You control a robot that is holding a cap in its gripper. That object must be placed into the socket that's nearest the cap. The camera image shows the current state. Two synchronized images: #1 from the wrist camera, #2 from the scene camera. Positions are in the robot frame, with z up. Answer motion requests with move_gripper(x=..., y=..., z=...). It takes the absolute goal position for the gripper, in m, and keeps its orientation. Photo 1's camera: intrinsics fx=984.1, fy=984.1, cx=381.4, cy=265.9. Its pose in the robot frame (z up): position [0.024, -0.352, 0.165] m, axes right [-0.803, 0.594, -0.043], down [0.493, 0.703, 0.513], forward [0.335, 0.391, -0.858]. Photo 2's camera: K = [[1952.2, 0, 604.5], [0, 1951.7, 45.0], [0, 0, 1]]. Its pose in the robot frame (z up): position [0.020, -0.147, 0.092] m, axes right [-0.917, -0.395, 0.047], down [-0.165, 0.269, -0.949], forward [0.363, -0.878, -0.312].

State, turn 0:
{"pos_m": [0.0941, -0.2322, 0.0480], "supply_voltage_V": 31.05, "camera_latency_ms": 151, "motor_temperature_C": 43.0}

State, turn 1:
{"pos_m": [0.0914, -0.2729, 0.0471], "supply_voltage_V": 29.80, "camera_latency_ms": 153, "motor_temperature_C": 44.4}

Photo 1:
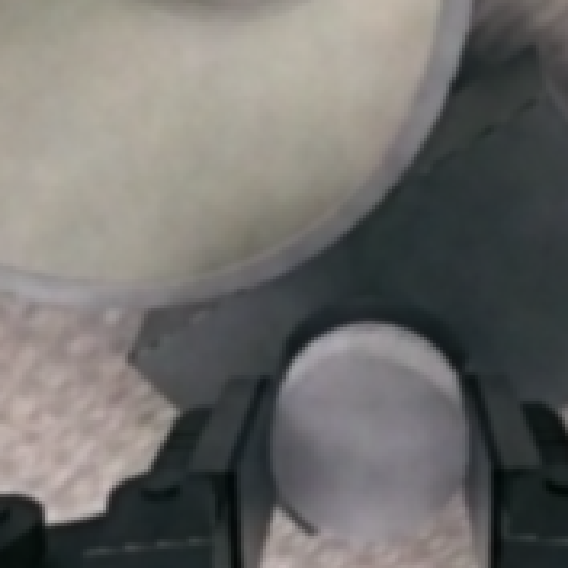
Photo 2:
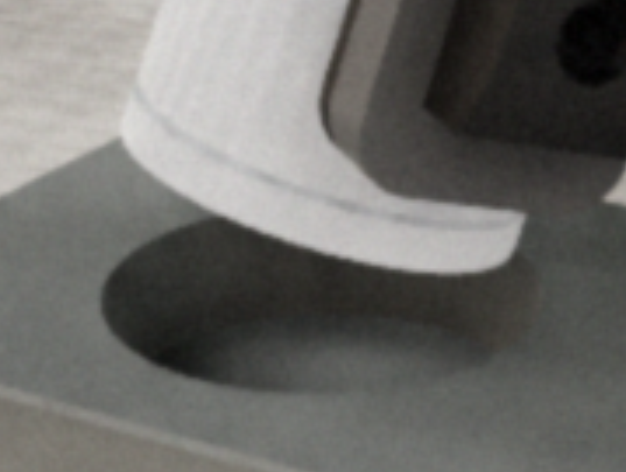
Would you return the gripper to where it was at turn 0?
move_gripper(x=0.0941, y=-0.2322, z=0.0480)

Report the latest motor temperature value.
44.4 C
